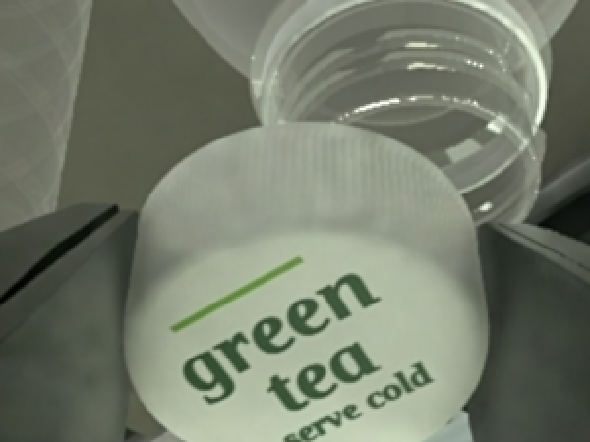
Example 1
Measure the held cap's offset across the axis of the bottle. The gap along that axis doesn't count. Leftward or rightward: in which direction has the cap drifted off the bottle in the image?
Leftward
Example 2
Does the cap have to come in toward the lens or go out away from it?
out
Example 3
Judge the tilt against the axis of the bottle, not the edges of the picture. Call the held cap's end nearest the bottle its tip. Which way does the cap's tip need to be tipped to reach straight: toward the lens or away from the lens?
Toward the lens, by 7°.
